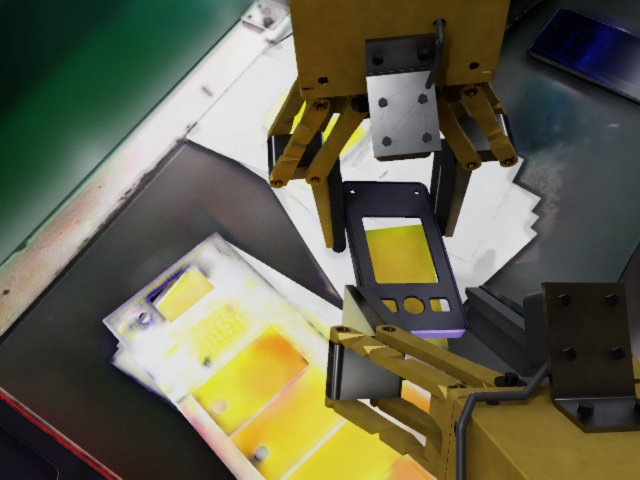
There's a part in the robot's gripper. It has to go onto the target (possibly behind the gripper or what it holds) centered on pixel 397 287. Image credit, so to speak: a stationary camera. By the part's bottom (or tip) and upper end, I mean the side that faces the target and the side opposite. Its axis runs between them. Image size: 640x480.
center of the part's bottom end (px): (397, 257)
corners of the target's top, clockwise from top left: (349, 231), (426, 223), (449, 350), (364, 358)
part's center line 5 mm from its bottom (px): (400, 251)
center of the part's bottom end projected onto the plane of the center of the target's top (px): (396, 276)
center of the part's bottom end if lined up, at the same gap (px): (398, 269)

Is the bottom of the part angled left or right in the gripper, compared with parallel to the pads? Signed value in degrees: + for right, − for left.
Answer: 1

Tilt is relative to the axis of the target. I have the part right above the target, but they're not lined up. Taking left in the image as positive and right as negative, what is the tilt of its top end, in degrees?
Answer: -13°

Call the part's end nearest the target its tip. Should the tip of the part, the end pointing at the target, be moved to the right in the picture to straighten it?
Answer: Yes

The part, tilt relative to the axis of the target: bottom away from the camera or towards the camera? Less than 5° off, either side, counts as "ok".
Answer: towards

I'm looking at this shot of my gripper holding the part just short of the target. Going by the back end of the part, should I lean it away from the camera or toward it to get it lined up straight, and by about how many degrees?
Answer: Toward the camera, 11°

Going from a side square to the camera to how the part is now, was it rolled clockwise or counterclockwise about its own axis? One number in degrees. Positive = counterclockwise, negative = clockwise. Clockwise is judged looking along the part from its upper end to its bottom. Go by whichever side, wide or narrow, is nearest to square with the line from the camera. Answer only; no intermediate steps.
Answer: 28

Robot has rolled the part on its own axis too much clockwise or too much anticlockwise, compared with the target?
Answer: anticlockwise

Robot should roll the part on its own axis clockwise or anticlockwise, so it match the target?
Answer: clockwise

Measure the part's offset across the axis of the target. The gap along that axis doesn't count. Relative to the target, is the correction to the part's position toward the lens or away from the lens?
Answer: Toward the lens

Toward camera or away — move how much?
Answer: 7.6 mm toward the camera.
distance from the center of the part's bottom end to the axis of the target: 7.6 mm
